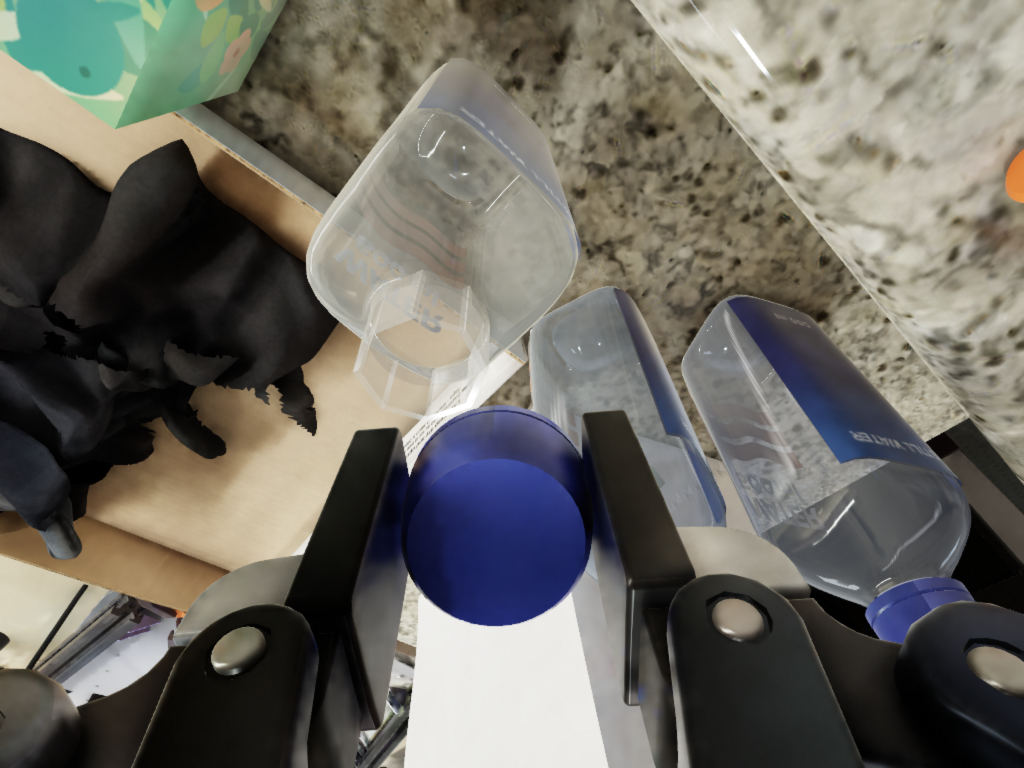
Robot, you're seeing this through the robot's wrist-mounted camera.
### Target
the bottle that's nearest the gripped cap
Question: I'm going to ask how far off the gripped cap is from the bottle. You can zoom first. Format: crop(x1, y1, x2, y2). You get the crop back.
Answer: crop(260, 180, 760, 680)
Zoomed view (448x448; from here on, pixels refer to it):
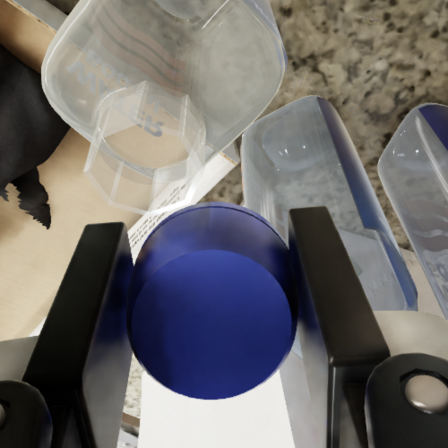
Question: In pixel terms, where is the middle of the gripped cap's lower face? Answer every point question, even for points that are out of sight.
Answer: [214, 278]
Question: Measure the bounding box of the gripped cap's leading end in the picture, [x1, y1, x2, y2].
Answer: [135, 200, 292, 351]
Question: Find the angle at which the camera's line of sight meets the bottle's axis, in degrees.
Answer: 36
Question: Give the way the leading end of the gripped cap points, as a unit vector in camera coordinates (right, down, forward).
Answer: [0.00, -0.16, 0.99]
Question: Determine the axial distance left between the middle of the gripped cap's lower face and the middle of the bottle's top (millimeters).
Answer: 19
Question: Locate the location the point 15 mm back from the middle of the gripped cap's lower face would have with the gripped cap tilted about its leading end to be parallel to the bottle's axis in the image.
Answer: [214, 343]
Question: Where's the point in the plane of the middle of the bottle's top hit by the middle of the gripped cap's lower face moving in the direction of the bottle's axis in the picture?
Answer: [214, 214]
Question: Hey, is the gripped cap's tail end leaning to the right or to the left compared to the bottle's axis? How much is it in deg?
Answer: 4° left
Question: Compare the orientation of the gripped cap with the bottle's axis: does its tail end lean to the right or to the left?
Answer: left
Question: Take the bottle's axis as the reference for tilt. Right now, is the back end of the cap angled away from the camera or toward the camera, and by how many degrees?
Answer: Toward the camera, 27 degrees
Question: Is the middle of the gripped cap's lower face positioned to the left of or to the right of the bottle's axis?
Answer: right
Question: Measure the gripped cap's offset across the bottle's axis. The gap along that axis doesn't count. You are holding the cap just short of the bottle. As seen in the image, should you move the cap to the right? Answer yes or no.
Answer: No
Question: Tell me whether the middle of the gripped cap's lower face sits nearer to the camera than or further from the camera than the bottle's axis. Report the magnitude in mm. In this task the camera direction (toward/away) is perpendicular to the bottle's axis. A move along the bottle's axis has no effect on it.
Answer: 11 mm further
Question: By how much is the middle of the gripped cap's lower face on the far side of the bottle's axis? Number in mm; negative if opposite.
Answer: 11
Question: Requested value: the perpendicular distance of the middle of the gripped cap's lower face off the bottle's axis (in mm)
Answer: 19
